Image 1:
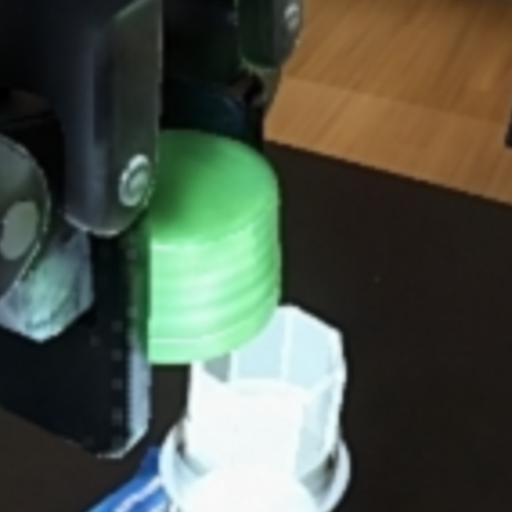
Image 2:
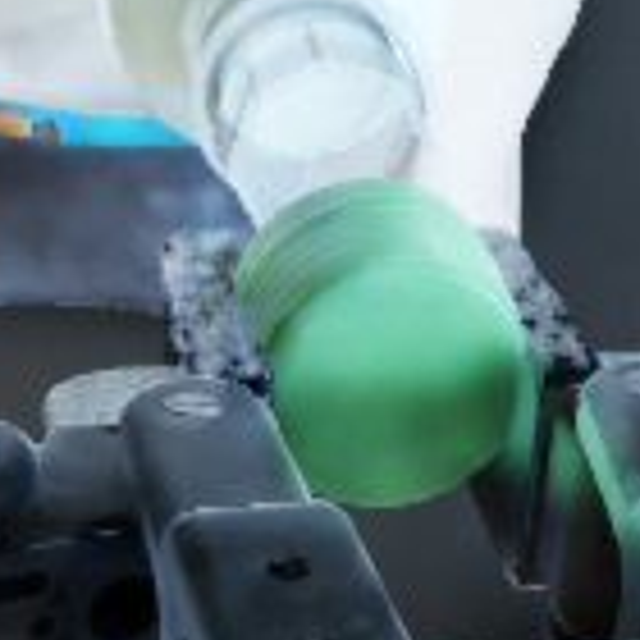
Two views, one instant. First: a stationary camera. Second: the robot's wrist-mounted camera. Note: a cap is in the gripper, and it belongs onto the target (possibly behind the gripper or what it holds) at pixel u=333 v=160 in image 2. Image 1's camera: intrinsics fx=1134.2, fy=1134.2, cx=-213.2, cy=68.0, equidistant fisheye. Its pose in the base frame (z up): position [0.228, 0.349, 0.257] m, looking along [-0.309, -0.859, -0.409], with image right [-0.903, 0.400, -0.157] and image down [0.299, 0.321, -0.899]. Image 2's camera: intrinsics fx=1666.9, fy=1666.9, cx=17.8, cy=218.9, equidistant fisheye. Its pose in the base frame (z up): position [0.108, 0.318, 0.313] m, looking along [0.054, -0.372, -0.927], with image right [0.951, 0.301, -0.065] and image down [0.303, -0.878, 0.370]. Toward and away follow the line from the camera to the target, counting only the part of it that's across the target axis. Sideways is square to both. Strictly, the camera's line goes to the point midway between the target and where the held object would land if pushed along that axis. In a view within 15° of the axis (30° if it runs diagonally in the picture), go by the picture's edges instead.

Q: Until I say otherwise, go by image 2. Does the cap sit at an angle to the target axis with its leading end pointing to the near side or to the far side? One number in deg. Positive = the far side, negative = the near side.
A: -2.8

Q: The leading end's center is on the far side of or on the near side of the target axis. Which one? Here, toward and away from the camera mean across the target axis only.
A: Far side

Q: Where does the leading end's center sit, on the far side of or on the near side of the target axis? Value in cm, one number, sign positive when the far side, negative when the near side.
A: +1.24

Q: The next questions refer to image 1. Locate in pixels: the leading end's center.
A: (177, 295)

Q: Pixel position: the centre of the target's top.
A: (268, 353)

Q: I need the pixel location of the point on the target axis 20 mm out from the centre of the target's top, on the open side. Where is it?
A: (280, 220)

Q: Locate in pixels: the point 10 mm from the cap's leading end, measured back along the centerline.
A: (175, 230)

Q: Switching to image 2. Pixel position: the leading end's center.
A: (361, 302)

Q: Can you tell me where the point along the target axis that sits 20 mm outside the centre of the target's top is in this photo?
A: (358, 240)

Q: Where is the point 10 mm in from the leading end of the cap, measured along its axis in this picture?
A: (380, 351)

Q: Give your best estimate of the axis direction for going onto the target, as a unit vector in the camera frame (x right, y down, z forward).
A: [0.07, -0.37, 0.93]

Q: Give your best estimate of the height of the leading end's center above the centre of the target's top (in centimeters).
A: 0.62 cm

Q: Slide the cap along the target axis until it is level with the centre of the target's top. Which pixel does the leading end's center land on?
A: (353, 276)

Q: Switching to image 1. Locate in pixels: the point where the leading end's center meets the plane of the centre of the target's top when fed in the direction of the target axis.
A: (176, 333)

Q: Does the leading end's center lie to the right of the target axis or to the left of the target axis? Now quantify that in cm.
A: Left, 1.21 cm

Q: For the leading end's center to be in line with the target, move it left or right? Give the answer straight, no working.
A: Right
